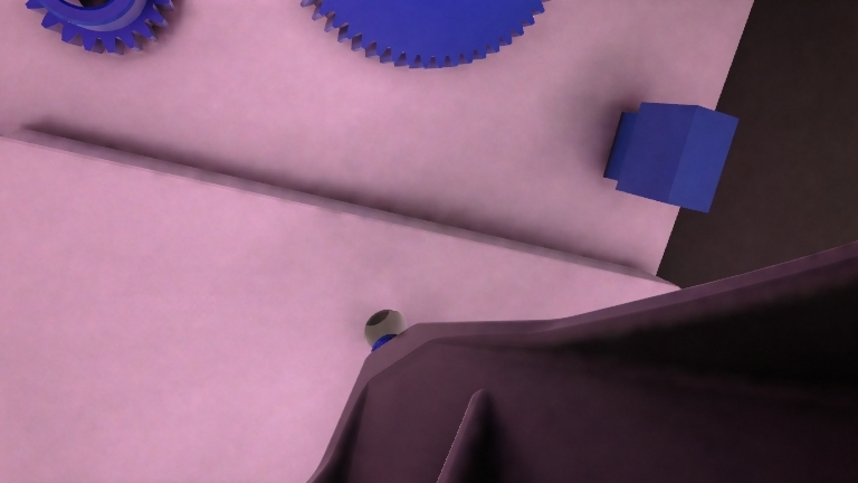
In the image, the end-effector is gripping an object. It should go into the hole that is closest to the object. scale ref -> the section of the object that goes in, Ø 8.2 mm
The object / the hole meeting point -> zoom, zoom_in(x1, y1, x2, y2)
zoom_in(320, 260, 440, 380)
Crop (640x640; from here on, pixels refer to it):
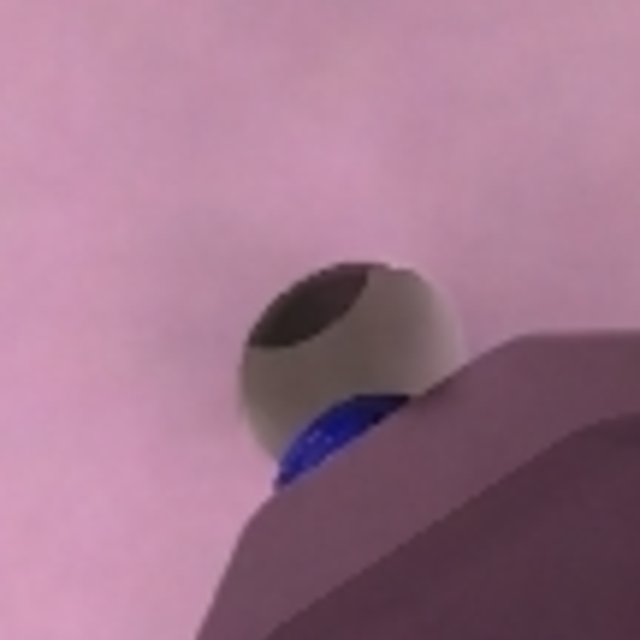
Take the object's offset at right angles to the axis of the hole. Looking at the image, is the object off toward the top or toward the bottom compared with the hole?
It's off toward the bottom of the image.
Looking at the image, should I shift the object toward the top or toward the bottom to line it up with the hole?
Shift it toward the top of the image.
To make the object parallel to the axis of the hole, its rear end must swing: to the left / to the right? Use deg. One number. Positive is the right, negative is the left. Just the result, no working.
5
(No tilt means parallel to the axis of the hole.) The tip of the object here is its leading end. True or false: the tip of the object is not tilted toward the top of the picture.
True
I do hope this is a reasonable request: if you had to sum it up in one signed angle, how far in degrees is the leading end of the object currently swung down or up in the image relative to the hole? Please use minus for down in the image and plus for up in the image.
-7°
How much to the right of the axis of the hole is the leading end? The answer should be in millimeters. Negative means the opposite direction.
-1.1
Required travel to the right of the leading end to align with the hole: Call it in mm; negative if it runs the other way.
1.1
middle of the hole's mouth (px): (353, 373)
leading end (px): (375, 493)
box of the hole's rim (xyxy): [242, 267, 462, 479]
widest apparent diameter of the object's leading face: 220 px
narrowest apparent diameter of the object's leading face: 202 px
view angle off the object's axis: 21 degrees
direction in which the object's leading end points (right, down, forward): [-0.24, -0.14, 0.96]
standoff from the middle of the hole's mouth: 7.3 mm
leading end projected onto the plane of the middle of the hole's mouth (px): (327, 415)
